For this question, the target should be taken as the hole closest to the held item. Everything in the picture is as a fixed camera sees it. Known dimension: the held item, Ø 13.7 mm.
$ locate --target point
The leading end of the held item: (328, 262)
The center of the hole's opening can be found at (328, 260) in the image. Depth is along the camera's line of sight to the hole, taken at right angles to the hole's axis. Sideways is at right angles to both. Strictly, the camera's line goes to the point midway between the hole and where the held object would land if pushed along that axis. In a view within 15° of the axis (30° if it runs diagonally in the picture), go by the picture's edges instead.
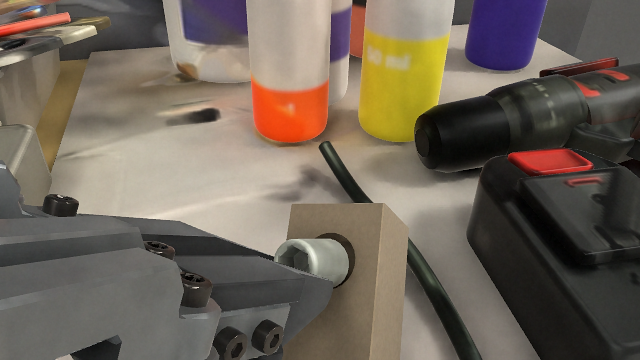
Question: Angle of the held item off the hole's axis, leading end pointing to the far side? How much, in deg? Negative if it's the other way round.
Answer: -1
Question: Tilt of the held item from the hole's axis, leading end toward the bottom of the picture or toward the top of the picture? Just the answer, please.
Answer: up
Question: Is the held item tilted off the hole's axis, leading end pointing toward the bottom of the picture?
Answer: no
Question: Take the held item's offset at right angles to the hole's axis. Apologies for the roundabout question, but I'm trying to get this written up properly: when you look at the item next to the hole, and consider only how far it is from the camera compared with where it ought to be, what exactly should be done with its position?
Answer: Move it farther from the camera
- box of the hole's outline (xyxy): [302, 232, 355, 289]
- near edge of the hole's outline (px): (352, 273)
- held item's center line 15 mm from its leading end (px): (298, 265)
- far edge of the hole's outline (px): (305, 248)
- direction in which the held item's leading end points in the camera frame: [0.53, 0.10, 0.84]
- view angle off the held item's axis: 31 degrees
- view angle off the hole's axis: 26 degrees
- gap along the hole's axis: 2.3 mm
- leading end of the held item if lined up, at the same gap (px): (325, 259)
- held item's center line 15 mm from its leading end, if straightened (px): (306, 251)
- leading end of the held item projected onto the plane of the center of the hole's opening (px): (332, 264)
